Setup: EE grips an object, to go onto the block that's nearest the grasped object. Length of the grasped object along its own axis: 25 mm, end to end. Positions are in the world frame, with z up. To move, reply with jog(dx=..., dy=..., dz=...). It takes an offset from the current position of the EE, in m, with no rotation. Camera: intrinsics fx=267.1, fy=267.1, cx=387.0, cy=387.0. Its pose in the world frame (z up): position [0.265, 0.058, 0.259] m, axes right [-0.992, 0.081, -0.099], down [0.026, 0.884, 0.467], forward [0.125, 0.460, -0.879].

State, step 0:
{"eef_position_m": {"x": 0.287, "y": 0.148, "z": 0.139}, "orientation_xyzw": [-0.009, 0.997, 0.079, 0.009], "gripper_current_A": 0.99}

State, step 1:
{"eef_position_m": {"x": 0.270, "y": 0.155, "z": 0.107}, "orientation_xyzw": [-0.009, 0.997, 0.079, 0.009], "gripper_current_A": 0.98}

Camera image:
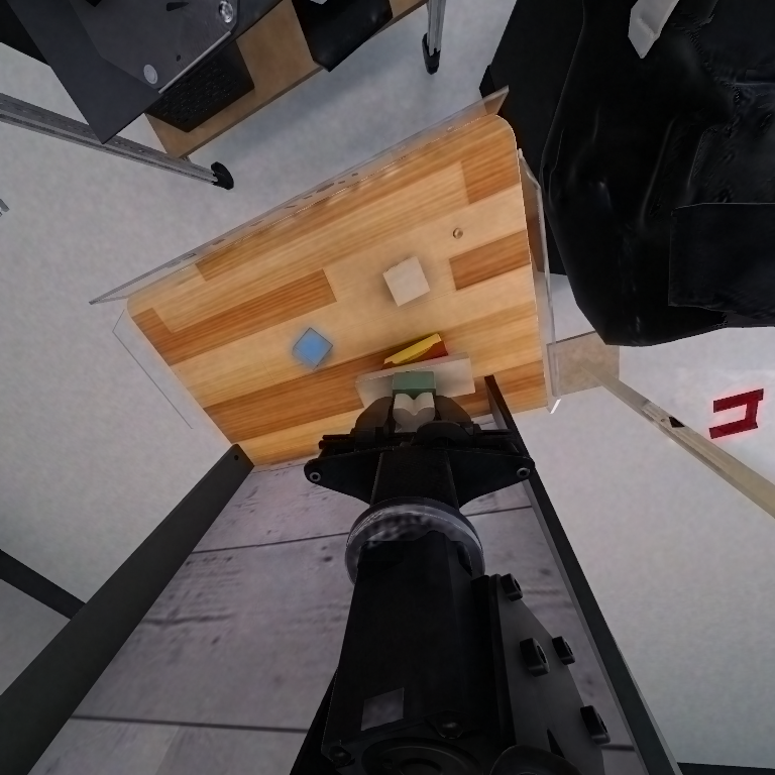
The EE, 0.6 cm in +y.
jog(dx=0.000, dy=0.006, dz=0.000)
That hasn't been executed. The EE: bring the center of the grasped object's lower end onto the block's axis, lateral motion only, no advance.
jog(dx=0.000, dy=0.000, dz=0.000)
